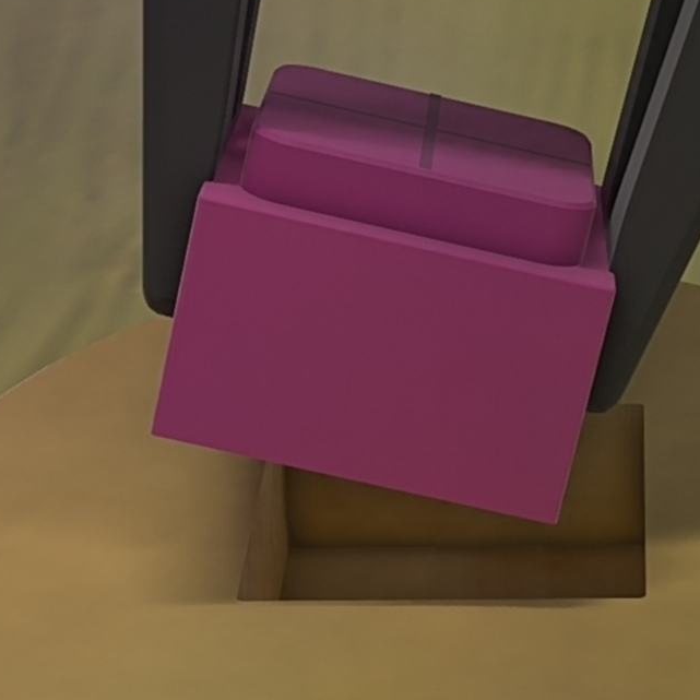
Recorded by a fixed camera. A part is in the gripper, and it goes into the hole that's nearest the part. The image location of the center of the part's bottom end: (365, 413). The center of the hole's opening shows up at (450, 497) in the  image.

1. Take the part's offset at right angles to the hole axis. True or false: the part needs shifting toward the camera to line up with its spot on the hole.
False
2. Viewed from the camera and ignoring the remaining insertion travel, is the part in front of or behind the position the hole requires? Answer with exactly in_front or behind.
in_front
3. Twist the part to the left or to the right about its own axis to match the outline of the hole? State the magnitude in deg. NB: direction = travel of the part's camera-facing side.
left, 1 degree
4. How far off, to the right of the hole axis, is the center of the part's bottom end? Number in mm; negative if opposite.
-6.7
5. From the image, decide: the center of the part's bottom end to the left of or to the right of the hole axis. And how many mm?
left, 6.7 mm
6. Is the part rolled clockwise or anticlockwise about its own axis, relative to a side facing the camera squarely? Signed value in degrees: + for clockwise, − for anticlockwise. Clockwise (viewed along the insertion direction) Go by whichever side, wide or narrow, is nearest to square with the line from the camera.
-1
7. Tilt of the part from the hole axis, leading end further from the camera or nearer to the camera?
nearer
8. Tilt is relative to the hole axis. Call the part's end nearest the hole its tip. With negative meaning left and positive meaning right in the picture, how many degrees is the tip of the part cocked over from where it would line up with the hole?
-15°
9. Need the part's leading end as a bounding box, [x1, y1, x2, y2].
[149, 314, 556, 524]
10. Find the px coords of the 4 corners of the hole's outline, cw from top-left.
(277, 407), (644, 403), (646, 598), (235, 601)
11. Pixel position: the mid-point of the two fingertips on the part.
(378, 355)
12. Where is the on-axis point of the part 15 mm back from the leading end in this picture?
(404, 240)
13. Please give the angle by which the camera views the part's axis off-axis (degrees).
71 degrees
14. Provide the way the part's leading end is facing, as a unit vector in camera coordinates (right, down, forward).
[-0.23, 0.92, 0.32]
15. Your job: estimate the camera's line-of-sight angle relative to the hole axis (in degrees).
60 degrees
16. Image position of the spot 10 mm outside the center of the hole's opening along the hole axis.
(446, 391)
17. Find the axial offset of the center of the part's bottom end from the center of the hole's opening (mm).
9.6 mm
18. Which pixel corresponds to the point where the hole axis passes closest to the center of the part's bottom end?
(446, 395)
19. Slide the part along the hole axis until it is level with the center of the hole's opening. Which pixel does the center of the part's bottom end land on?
(371, 516)
